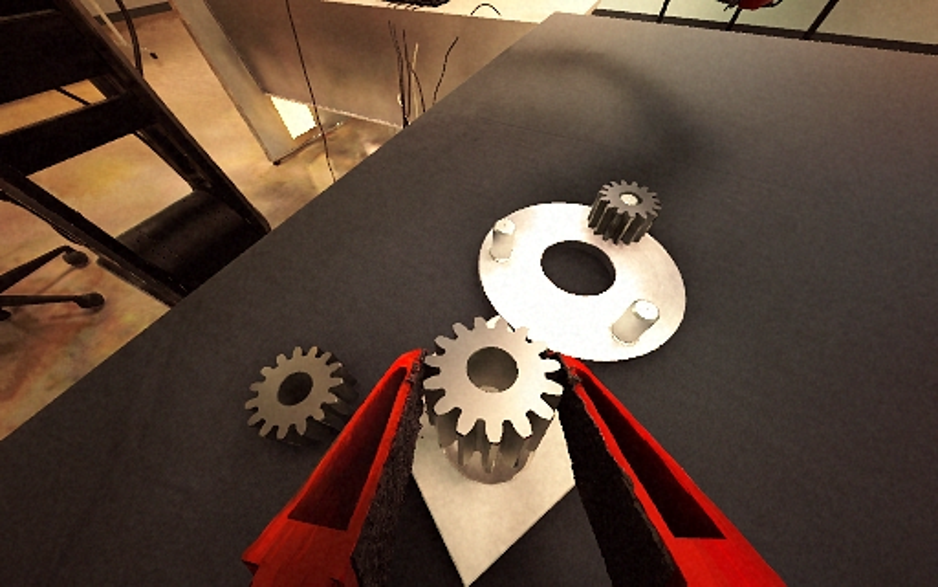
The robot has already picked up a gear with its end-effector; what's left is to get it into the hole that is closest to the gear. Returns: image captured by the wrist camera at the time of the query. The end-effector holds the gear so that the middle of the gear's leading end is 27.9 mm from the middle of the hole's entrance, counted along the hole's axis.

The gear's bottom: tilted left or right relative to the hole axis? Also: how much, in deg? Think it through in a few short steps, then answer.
Bottom at (487, 405)
20 mm back along its center line: (491, 377)
If it were straight, that would be at (490, 389)
The difference has a component of 1.0 px right
At about 3.22 px/mm, that's 1.0 / 3.22 = 0.3 mm
Its top leans asin(0.3 / 20) = 1° that way, so its bottom points left
Final answer: left, 1 degree
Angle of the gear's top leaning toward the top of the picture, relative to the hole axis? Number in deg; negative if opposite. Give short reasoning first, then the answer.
Bottom at (487, 405)
20 mm back along its center line: (491, 377)
If it were straight, that would be at (490, 389)
The difference has a component of 13.0 px toward the top of the picture
At about 3.24 px/mm, that's 13.0 / 3.24 = 4.0 mm
Its top leans asin(4.0 / 20) = 12° that way, so its bottom points toward the bottom of the picture
Final answer: 12
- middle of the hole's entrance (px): (488, 423)
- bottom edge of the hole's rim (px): (491, 485)
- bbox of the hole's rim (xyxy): [438, 373, 539, 485]
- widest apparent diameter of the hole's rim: 111 px
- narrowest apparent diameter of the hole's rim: 101 px
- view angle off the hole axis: 11 degrees
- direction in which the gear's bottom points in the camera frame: [-0.02, 0.73, 0.69]
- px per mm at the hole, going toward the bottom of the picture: 2.4
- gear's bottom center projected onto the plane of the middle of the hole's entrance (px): (483, 421)
